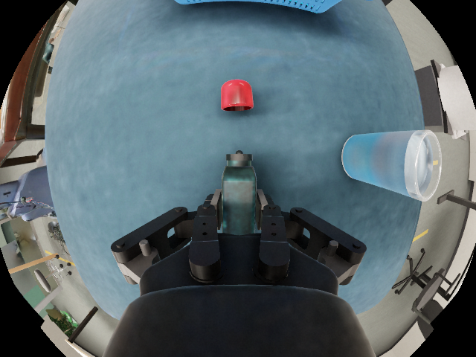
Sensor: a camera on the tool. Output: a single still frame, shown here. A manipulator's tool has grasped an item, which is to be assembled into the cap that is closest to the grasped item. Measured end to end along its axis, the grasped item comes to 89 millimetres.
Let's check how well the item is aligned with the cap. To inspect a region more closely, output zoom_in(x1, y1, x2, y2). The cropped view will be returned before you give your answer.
zoom_in(180, 100, 360, 280)
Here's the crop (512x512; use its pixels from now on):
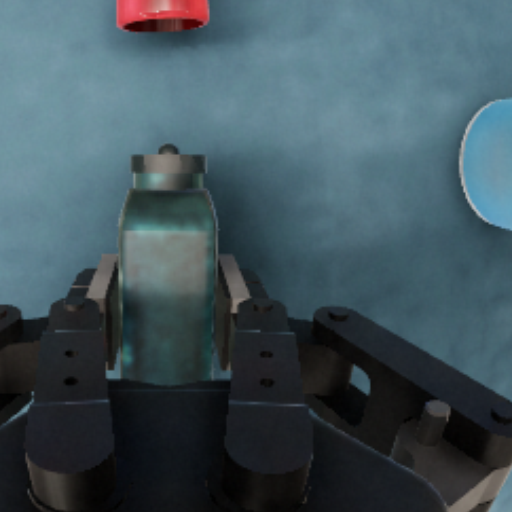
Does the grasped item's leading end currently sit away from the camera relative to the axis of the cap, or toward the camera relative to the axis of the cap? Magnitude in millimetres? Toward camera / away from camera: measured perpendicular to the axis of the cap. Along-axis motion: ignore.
Can't tell exactly from this view: probably between 6.0 mm toward and 10.0 mm away. A closer look or another angle would help.
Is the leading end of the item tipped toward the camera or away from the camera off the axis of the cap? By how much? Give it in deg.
Away, 7°
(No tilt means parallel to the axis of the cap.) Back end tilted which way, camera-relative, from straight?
Toward the camera.
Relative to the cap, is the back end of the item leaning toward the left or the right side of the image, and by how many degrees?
Toward the left side, 3 degrees
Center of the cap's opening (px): [163, 25]
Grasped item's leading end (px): [168, 143]
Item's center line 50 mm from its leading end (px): [167, 303]
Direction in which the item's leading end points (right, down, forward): [0.01, -0.99, -0.11]
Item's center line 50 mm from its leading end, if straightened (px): [175, 297]
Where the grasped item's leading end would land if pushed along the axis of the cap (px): [162, 23]
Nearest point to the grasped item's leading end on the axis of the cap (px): [169, 142]
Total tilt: 7°
